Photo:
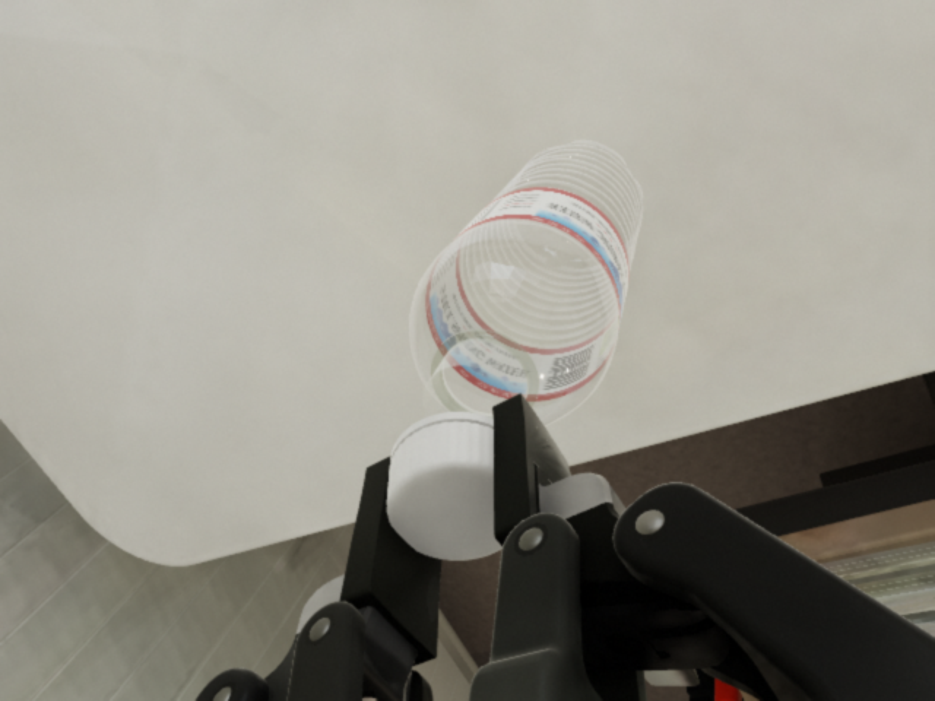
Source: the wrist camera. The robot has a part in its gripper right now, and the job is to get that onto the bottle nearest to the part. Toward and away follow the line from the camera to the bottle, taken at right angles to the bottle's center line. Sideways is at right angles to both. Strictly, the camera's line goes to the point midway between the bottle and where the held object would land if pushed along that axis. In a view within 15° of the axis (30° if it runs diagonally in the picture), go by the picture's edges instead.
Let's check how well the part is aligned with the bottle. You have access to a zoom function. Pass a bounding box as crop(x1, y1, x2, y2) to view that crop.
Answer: crop(260, 270, 610, 620)
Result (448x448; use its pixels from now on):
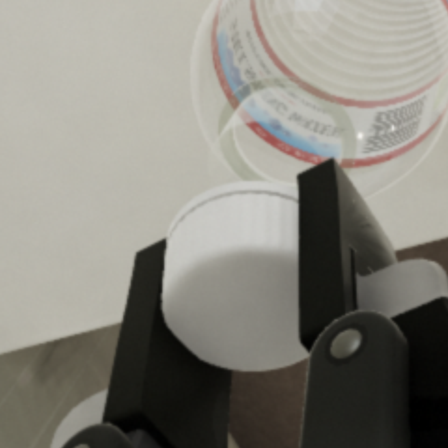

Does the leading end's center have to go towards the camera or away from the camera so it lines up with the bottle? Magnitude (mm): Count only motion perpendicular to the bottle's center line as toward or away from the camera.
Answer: Away, 4.8 mm

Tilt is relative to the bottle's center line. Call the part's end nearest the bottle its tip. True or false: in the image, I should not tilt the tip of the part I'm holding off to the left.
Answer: True
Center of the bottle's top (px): [285, 142]
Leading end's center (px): [251, 247]
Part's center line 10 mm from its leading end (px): [252, 291]
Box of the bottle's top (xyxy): [217, 78, 355, 202]
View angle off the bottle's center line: 34°
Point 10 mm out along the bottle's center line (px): [271, 167]
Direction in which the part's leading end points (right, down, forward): [-0.02, -0.55, 0.83]
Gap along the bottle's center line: 39.6 mm
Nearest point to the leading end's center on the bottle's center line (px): [223, 256]
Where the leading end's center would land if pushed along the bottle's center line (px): [308, 132]
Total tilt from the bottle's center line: 18°
